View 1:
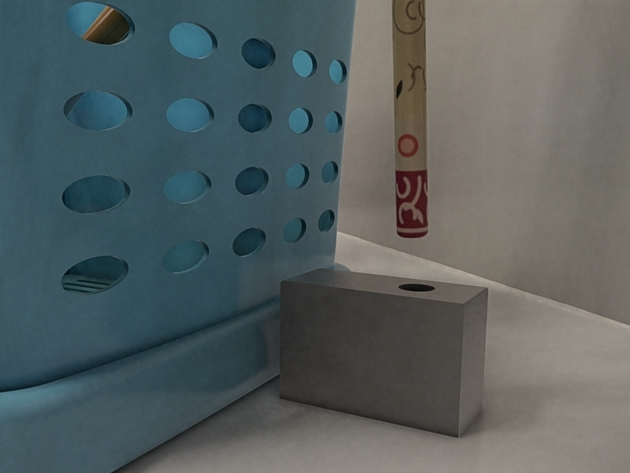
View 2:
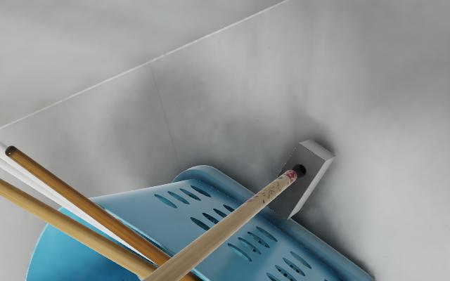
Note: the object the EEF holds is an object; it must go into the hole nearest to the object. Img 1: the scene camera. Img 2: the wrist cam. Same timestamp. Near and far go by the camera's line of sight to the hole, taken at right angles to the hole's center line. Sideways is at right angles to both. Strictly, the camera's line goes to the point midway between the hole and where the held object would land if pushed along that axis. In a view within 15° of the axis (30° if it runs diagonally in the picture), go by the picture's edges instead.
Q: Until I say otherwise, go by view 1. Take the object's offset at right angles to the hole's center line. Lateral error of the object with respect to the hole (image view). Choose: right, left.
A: Left
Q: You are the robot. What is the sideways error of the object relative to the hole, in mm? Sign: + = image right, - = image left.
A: -1.4 mm
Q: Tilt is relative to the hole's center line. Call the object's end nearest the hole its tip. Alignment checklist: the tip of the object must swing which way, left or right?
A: left
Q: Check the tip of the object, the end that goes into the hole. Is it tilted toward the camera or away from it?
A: Away from it
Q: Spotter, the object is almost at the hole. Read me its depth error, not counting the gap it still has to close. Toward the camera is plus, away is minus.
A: -1.0 mm
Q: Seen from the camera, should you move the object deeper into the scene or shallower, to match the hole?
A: Shallower
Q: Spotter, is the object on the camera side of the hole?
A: No
